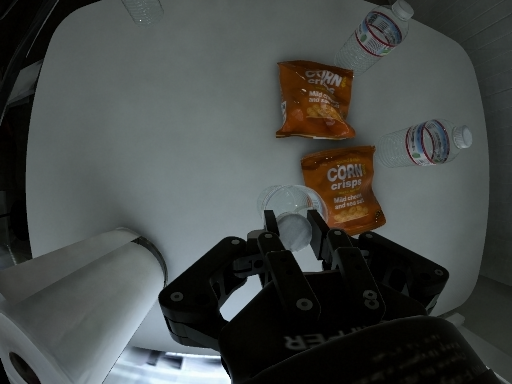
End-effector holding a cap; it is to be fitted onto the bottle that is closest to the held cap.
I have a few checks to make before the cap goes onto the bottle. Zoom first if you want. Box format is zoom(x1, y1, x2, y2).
zoom(210, 150, 340, 280)
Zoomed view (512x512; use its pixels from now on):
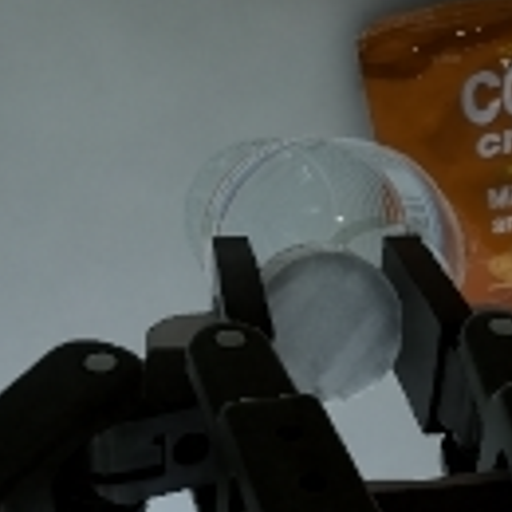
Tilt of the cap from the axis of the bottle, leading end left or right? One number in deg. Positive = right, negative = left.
+2
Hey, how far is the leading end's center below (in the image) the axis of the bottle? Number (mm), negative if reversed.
+1.5
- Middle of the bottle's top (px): [380, 283]
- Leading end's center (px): [314, 315]
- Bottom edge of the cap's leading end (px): [313, 387]
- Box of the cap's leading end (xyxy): [240, 241, 386, 387]
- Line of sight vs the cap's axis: 15°
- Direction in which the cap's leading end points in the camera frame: [-0.03, -0.02, 1.00]
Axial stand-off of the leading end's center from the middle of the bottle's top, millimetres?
Hard to tell at this size: roughly 12 to 33 mm. A closer look would help.
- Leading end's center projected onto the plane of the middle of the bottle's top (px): [289, 292]
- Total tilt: 3°
